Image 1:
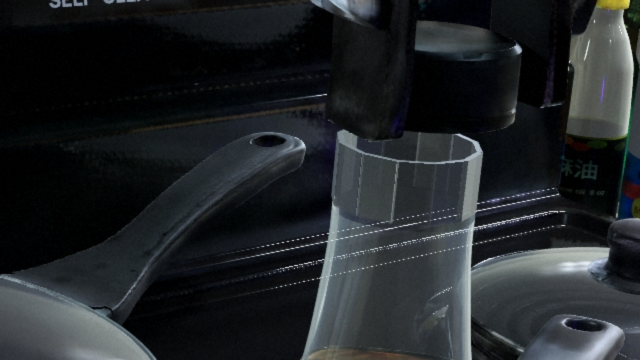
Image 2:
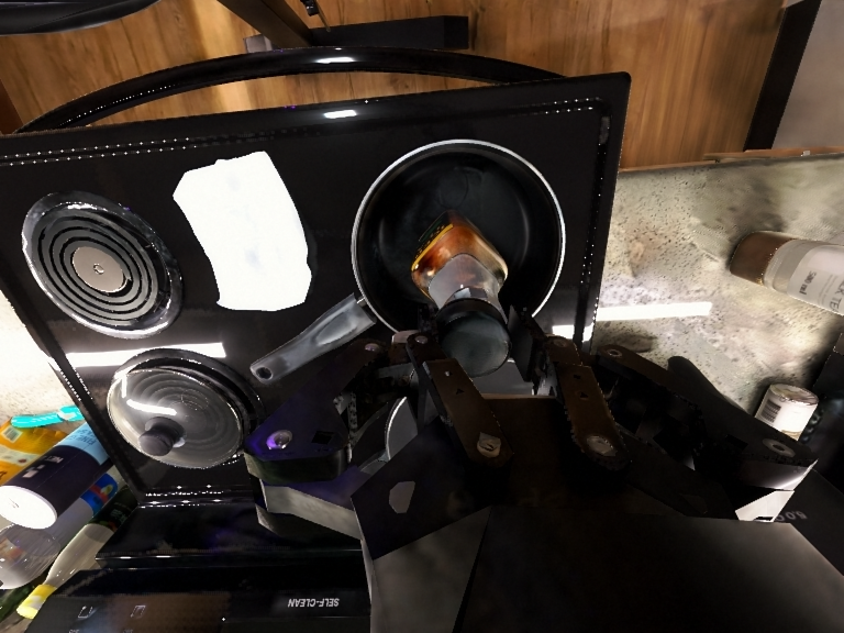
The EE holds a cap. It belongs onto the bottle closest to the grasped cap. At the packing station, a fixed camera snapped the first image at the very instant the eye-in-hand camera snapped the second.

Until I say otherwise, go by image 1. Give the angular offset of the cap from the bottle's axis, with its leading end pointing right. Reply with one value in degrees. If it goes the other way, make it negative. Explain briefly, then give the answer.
Leading end at [428, 117]
10 mm back along its center line: [432, 75]
If it were straight, that would be at [432, 75]
The difference has a component of 0.5 px left
At about 4.29 px/mm, that's 0.5 / 4.29 = 0.1 mm
Its rear end leans asin(0.1 / 10) = 1° that way, so its leading end points right
=> 1

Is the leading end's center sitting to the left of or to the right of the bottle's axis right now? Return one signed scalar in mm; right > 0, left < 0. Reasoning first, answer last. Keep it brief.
Leading end at [428, 117], bottle at [409, 142]
Gap along the axis ≈ 5.9 mm
Pushed straight on, it lands at [425, 141]
Its miss has a component of 15.7 px right
Scale that way ≈ 4.25 px/mm
Offset = 15.7 / 4.25 = 3.7 mm
=> 3.7

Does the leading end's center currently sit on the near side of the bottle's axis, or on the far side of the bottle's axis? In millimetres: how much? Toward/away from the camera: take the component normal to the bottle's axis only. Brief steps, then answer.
Image 1: leading end at [428, 117], bottle at [409, 142]
Image 2: leading end at [468, 329], bottle at [475, 325]
Let g be the gap along the axis, d the offset away from image 1's camera, and s the offset to the right in image 1
s ≈ 3.7 mm
In image 1 it looks 6.3 mm out along the axis: 0.96 g + 0.27 d = 6.3
In image 2 it looks -4.1 mm across the axis (right is positive): -0.86 d - 0.51 s = -4.1
Solving: g = 5.8 mm, d = 2.6 mm
=> 2.6 mm to the far side
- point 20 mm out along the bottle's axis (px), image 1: [418, 59]
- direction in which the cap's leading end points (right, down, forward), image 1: [-0.07, 0.95, 0.29]
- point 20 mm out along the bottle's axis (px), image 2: [480, 343]
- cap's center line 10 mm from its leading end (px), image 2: [470, 338]
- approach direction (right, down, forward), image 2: [0.02, -0.42, 0.91]
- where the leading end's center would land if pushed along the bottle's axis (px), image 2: [467, 324]
